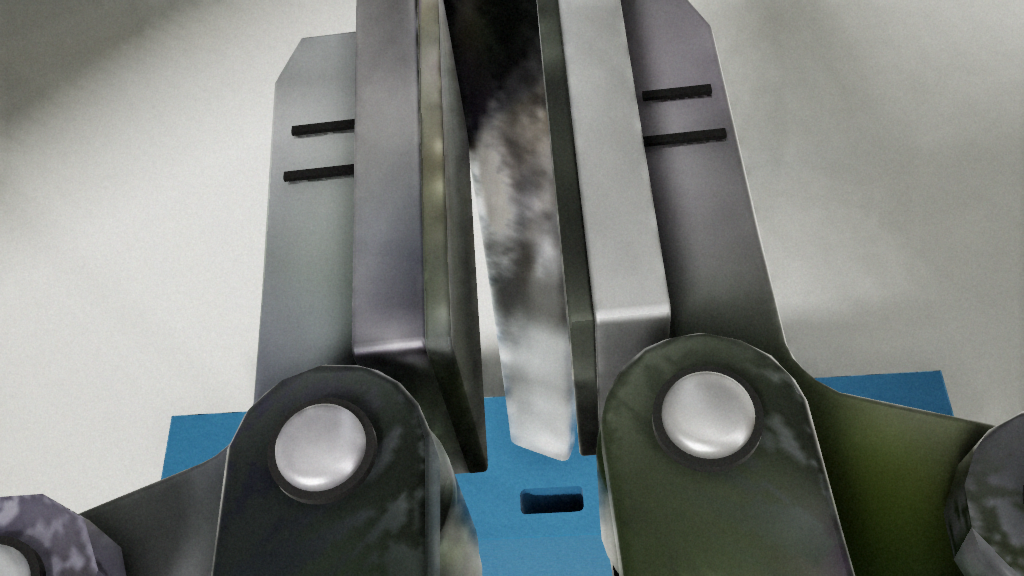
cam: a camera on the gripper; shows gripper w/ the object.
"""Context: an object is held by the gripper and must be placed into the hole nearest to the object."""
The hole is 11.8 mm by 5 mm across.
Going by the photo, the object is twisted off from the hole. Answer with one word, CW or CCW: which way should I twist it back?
CCW
